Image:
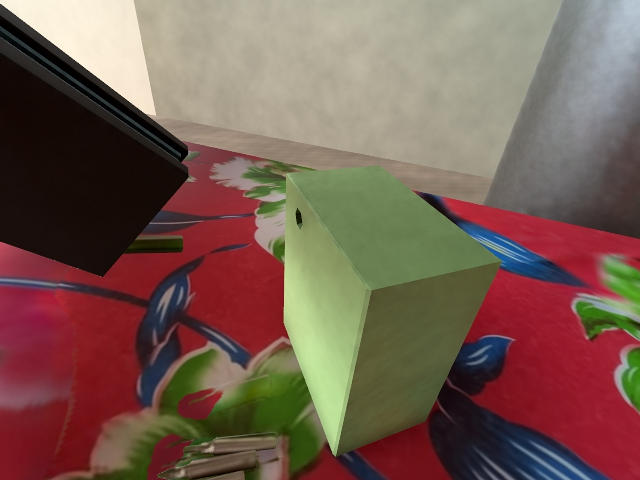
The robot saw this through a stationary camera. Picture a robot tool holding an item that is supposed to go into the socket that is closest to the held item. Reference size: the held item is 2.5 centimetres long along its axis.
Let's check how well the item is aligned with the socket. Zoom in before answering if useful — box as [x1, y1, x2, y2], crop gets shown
[110, 90, 340, 320]
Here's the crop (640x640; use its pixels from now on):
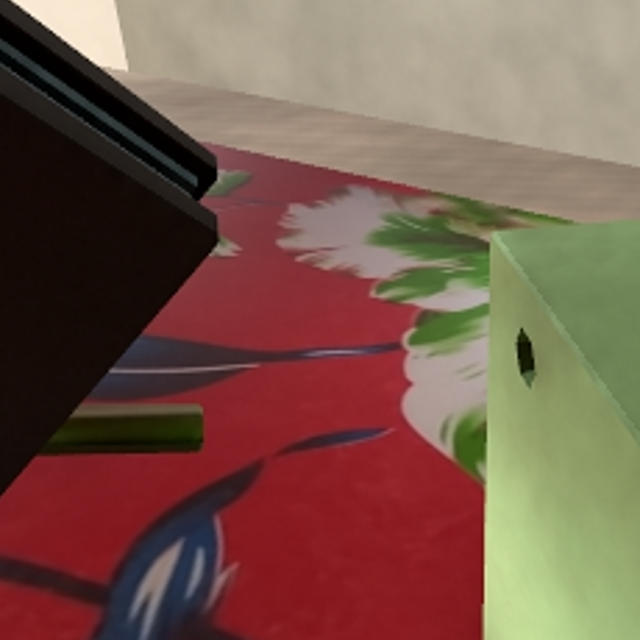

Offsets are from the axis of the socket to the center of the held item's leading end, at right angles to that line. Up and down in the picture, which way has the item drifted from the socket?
Down

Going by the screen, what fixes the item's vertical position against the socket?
Bring it higher

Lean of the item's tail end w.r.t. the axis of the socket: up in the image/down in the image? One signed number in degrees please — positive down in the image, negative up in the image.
-8.0
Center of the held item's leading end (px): (202, 428)
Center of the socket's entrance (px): (525, 358)
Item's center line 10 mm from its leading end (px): (76, 429)
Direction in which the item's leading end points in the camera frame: [0.91, -0.01, 0.41]
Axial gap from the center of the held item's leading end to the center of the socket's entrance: 30 mm
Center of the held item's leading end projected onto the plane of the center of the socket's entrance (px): (525, 382)
